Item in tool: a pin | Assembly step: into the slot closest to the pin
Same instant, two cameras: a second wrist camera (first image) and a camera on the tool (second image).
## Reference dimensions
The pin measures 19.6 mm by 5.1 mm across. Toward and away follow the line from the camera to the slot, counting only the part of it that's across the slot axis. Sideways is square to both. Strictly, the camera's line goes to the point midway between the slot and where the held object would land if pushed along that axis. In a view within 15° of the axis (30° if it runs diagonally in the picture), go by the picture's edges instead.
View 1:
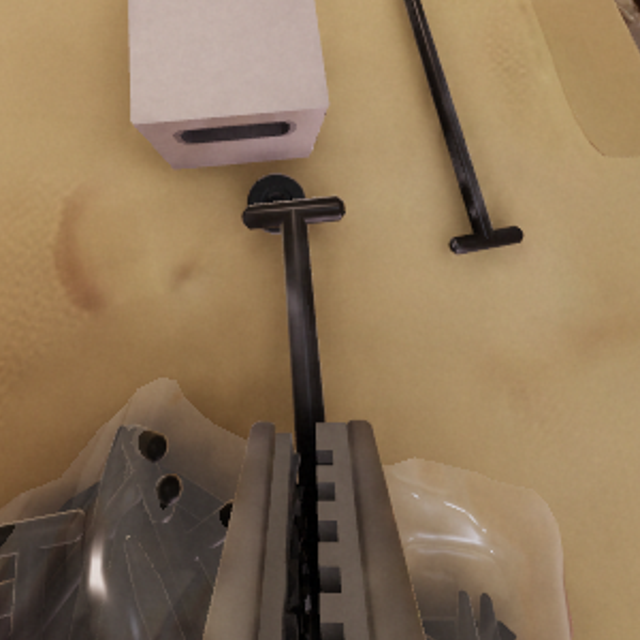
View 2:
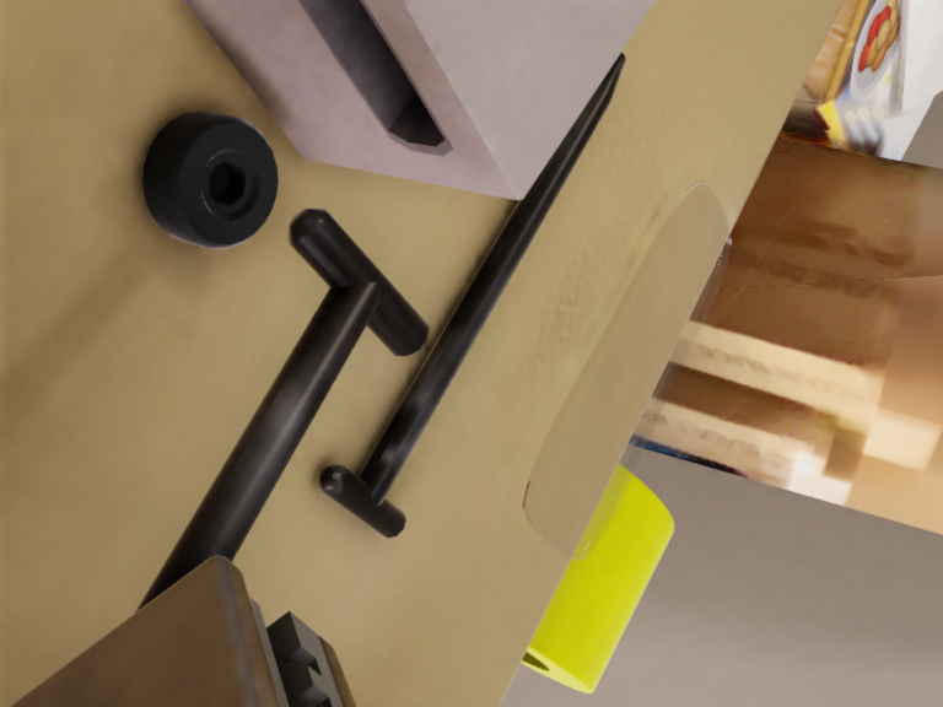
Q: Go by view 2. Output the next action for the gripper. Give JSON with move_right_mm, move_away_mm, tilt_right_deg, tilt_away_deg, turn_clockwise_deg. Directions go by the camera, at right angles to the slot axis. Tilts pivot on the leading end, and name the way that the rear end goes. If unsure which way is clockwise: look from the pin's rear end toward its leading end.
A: {"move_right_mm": -12.1, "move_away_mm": -0.8, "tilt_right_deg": -4, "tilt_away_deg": 9, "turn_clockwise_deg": 10}
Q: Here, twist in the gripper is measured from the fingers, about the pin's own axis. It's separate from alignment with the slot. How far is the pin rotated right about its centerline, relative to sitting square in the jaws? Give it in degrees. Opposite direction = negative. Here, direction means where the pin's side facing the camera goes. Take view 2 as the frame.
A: -3
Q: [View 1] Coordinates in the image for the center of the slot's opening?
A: (236, 133)
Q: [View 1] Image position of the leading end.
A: (292, 201)
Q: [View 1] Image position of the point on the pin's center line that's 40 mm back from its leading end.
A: (312, 446)
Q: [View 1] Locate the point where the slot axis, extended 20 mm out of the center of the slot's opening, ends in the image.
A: (243, 224)
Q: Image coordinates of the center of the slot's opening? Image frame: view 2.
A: (370, 64)
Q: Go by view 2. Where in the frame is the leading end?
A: (371, 267)
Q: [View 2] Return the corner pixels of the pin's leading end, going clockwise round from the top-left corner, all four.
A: (296, 201), (326, 197), (440, 327), (411, 328)
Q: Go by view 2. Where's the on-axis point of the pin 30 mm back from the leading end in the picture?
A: (219, 526)
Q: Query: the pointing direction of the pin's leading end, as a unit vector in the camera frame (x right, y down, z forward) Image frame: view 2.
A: [0.40, -0.80, 0.45]
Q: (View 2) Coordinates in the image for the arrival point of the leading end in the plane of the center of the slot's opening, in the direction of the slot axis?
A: (461, 140)
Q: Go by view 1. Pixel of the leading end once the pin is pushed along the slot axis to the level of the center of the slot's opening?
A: (282, 117)
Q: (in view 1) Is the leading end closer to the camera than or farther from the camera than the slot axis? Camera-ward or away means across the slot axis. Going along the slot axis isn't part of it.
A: closer
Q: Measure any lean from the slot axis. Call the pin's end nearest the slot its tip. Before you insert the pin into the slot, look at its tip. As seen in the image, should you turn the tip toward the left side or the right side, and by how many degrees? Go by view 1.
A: The left side, 2 degrees
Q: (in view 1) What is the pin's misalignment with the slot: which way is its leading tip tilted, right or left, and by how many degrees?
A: Right, 2 degrees
